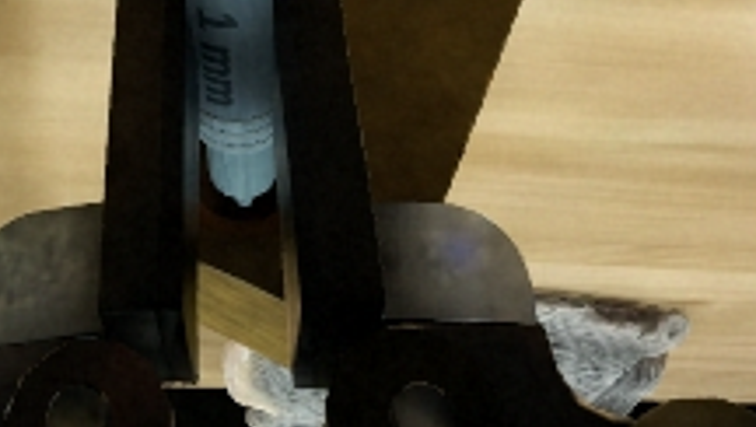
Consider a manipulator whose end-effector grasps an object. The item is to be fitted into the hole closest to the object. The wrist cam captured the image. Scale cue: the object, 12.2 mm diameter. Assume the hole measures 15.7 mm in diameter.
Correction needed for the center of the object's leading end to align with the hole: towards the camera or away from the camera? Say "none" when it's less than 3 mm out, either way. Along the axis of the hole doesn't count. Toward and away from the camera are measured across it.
away

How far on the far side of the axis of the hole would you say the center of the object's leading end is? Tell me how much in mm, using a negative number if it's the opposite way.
-6

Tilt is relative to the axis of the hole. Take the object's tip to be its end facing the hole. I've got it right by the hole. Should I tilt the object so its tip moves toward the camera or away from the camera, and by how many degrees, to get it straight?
Tip away from the camera, 5°

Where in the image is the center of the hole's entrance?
[243, 168]

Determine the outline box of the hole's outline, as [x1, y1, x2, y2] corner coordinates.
[188, 118, 298, 221]

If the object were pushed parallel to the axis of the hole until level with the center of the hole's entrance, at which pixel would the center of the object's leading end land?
[245, 208]

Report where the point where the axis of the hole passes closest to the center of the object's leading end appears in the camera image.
[243, 161]
